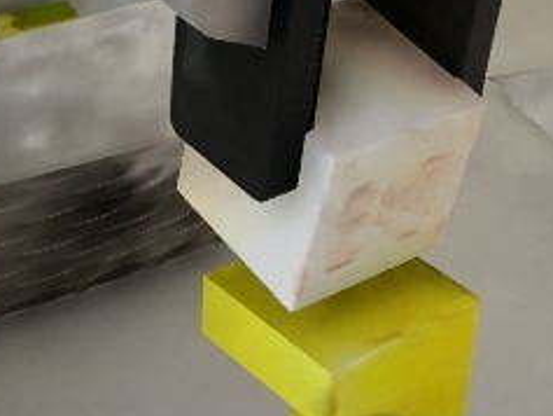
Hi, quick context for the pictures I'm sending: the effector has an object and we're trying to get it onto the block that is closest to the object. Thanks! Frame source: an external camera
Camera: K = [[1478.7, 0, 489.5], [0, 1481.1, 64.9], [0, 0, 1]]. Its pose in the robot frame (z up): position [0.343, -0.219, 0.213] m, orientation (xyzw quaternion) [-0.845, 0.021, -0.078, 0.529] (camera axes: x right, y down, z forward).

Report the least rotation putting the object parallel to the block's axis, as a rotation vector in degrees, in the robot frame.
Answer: [-10, -8, 0]
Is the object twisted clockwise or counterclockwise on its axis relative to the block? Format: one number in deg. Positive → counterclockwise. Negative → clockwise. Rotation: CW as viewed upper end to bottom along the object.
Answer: 0
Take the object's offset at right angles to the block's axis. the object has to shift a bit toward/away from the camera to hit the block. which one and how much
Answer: toward, 6 mm
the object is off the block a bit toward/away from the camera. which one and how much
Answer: away, 6 mm
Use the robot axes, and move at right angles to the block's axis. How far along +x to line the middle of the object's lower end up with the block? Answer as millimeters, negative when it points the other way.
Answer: 5
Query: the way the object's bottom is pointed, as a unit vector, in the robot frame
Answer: [-0.14, 0.18, -0.97]
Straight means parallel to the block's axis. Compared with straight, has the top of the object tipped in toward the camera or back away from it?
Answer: It has tipped 10 degrees in toward the camera.
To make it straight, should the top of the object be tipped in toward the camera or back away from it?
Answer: It should be tipped 10 degrees back away from the camera.
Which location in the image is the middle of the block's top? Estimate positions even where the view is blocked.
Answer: [342, 286]
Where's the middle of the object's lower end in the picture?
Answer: [308, 219]
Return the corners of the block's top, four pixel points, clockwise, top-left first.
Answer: [200, 273], [353, 212], [483, 298], [329, 374]
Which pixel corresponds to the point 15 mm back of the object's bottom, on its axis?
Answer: [329, 142]
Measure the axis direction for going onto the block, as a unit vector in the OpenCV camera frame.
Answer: [-0.11, 0.90, 0.43]
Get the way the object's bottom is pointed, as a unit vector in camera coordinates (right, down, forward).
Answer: [-0.27, 0.79, 0.56]
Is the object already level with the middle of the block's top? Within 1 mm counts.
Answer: No
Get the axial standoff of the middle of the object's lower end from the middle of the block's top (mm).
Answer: 8
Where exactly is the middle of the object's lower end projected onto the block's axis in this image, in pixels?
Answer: [346, 242]
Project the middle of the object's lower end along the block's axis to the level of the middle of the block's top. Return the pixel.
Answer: [305, 263]
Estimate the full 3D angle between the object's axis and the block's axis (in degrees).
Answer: 13
